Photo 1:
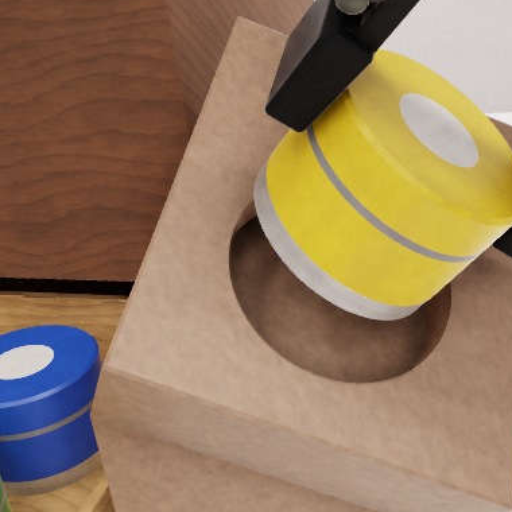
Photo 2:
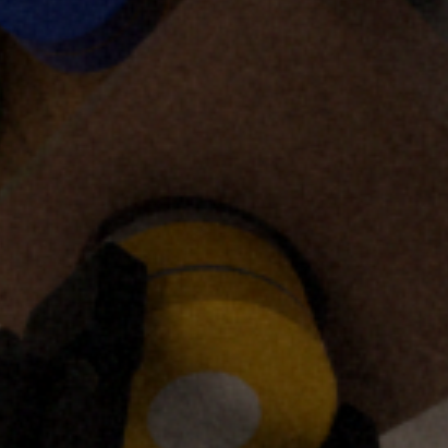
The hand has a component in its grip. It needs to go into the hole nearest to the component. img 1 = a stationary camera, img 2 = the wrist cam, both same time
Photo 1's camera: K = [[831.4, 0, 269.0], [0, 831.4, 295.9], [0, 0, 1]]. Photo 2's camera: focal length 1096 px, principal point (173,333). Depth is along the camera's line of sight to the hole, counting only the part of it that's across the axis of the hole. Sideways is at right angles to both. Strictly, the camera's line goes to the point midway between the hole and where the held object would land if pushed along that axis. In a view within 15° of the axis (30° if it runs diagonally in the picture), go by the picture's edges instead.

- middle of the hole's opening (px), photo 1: (343,272)
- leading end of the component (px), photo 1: (342,234)
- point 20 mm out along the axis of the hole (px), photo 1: (384,217)
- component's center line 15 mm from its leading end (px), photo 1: (393,179)
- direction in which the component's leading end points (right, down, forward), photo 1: [-0.52, 0.57, 0.63]
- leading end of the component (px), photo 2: (184,312)
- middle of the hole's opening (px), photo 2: (197,309)
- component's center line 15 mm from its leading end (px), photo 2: (194,367)
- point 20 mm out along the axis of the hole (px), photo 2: (165,385)
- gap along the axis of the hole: 6.9 mm
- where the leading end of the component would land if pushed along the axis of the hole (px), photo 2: (195,287)
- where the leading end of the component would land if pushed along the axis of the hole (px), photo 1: (330,252)
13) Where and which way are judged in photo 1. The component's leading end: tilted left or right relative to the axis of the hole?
left
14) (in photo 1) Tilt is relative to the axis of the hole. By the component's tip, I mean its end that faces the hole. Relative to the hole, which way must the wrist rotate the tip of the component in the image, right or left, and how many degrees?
Right, 7 degrees
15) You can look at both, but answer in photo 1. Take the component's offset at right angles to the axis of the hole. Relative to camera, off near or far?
Far
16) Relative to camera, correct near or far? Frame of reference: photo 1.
Near
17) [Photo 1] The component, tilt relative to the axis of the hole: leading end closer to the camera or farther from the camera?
closer
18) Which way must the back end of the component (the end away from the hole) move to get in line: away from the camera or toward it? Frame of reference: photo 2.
Away from the camera
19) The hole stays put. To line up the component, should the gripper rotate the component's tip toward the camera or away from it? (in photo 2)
Rotate the tip 11° toward the camera.
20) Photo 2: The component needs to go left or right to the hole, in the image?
Right
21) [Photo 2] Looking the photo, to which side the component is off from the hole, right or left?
Left
